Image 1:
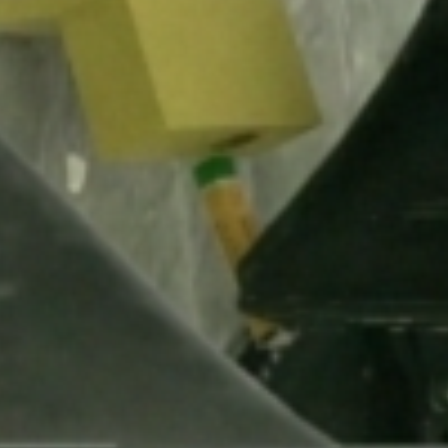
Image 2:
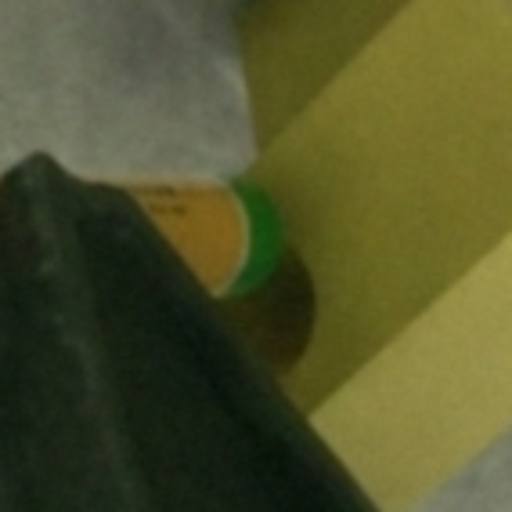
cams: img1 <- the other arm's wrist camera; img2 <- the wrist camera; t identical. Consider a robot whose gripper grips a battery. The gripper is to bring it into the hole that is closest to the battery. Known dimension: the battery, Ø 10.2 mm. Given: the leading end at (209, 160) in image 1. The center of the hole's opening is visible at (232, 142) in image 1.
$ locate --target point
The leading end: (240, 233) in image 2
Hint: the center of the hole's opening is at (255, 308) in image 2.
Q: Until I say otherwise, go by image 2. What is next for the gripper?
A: Tilt the battery's rear end 4° up in the image and 9° farther from the camera, pivoting on its leading end. Move the battery 6.3 mm down in the image. Then slide it straight in.

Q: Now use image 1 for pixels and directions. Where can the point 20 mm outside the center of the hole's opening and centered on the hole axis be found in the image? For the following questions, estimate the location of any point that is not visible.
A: (259, 227)

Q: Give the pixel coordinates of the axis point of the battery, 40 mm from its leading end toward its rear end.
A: (273, 323)

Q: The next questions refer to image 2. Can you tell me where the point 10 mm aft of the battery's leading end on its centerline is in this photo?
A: (176, 236)

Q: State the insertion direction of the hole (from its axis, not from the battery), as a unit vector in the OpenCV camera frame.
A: [0.64, 0.14, 0.76]

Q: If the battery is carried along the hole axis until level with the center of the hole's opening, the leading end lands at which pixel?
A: (257, 235)

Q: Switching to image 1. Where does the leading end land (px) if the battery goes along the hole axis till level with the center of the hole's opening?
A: (206, 150)

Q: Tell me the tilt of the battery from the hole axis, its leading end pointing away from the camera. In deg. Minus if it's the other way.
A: 8

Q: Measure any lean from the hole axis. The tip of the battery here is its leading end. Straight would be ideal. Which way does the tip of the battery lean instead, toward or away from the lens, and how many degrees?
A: Away from the lens, 8°
